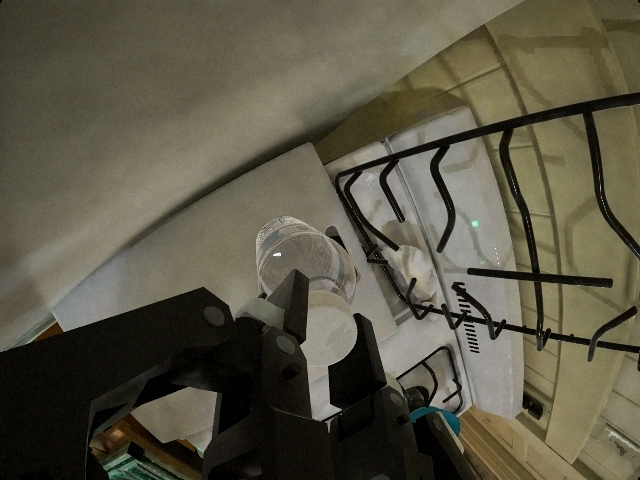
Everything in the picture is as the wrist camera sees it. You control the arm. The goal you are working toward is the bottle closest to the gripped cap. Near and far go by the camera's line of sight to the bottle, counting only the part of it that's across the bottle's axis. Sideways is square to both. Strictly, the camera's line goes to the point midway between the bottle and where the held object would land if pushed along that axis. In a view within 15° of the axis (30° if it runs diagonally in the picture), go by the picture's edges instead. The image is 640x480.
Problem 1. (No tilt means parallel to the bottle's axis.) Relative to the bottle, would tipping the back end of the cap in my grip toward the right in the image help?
Yes
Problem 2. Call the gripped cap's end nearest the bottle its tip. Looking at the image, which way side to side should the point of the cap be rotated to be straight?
Left
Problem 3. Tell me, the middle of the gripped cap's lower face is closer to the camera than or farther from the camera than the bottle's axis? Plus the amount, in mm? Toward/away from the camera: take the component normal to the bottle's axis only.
8.2 mm closer
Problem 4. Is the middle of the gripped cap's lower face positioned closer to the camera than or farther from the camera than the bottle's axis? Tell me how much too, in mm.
8.2 mm closer
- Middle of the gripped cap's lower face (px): (316, 322)
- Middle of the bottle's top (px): (320, 303)
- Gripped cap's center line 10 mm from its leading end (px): (319, 335)
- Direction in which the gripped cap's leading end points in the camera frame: [-0.12, -0.19, 0.97]
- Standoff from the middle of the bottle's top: 30.8 mm
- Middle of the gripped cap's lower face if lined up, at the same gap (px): (337, 330)
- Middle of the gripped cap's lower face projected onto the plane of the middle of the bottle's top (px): (303, 296)
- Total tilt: 6.4°
